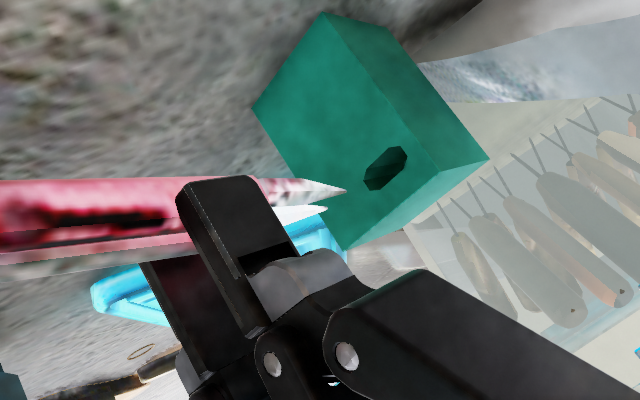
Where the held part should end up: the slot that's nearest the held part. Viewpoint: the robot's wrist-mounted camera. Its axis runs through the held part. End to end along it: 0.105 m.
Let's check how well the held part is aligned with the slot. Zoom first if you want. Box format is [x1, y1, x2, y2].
[190, 70, 400, 280]
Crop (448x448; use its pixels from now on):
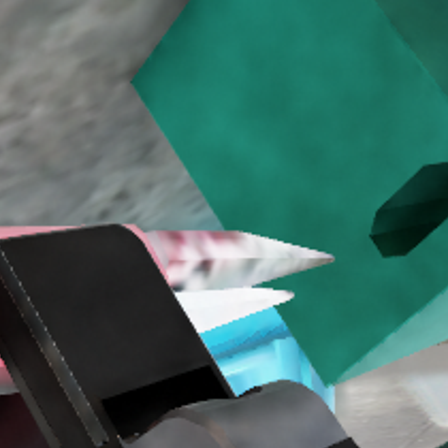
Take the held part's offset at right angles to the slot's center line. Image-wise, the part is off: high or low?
Low
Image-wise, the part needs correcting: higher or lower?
Higher
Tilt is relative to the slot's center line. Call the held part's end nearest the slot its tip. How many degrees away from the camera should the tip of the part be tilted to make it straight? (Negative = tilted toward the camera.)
2°
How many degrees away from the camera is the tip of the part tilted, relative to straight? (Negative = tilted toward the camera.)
-2°
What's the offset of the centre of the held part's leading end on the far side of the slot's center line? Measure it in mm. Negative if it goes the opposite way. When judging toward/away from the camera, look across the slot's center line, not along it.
6
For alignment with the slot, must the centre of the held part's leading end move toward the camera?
yes
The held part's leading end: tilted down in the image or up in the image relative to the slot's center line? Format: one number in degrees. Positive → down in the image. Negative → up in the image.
6
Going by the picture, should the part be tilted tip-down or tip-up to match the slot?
tip-up
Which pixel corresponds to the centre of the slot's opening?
[414, 211]
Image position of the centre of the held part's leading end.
[311, 276]
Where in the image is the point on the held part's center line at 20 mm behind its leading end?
[225, 283]
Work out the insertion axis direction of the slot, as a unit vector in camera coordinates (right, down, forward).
[0.62, -0.15, 0.77]
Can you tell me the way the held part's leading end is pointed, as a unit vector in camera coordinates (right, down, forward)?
[0.67, -0.05, 0.74]
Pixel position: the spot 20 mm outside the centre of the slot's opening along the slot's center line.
[352, 223]
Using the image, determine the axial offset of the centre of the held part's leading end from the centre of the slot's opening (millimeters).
26 mm
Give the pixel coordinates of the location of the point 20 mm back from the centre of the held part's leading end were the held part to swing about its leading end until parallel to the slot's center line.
[232, 297]
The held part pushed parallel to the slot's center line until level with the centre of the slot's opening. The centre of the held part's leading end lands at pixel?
[396, 255]
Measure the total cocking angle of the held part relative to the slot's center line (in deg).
7°
